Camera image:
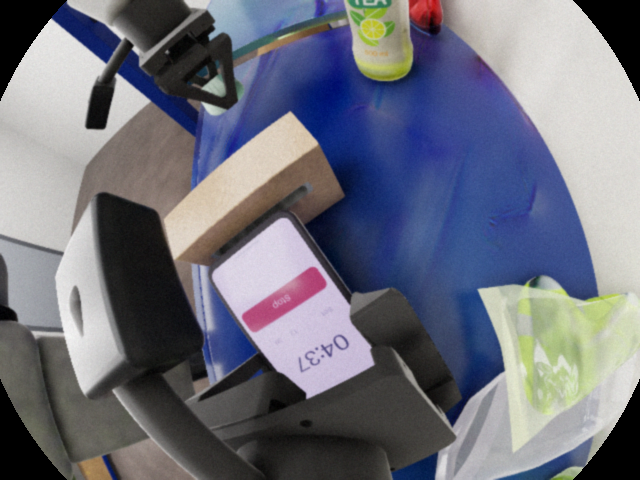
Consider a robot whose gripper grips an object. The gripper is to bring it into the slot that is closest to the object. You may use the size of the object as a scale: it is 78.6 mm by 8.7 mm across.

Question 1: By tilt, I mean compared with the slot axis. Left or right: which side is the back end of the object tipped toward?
Right

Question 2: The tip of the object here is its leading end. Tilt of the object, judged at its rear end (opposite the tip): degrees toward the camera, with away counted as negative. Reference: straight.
-14°

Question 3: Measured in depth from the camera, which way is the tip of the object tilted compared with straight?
Toward the camera

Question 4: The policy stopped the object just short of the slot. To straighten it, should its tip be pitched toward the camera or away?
Its tip should be pitched away from the camera.

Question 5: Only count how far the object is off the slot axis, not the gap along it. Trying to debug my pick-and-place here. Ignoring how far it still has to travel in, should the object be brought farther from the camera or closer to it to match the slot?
Farther

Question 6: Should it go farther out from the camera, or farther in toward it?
Farther out from the camera, 2.4 mm.

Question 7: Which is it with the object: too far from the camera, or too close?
Too close to the camera, 2.4 mm.

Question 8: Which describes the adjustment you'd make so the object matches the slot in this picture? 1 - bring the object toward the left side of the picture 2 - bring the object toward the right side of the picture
2
